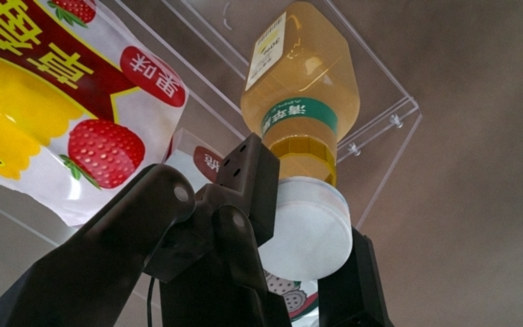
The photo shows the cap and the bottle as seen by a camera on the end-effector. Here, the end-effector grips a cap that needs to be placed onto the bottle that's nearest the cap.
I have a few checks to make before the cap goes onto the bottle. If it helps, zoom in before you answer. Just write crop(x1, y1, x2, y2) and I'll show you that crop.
crop(200, 150, 350, 300)
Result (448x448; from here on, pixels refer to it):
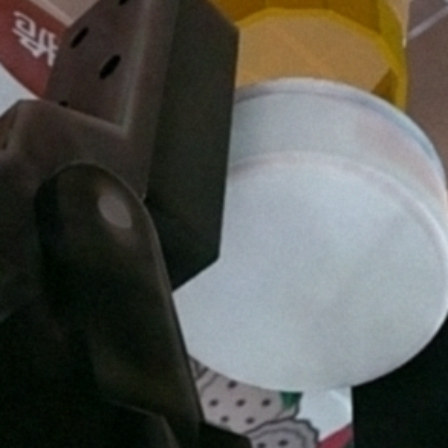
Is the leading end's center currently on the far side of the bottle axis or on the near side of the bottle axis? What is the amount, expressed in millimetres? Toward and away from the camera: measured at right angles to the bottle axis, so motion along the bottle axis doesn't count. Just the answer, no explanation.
0 mm
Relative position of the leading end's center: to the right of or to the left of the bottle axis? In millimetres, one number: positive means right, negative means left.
0
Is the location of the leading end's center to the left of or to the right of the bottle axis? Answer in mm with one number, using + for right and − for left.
0
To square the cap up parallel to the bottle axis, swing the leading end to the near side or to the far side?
Near side
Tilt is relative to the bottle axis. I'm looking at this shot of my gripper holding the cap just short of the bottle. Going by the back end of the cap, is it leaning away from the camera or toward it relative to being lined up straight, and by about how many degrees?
Toward the camera, 6°
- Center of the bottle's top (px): [295, 97]
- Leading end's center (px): [298, 199]
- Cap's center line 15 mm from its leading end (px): [297, 274]
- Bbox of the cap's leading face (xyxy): [153, 76, 445, 307]
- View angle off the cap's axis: 38°
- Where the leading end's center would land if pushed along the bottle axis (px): [298, 96]
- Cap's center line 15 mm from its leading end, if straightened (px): [297, 283]
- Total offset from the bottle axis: 1 mm
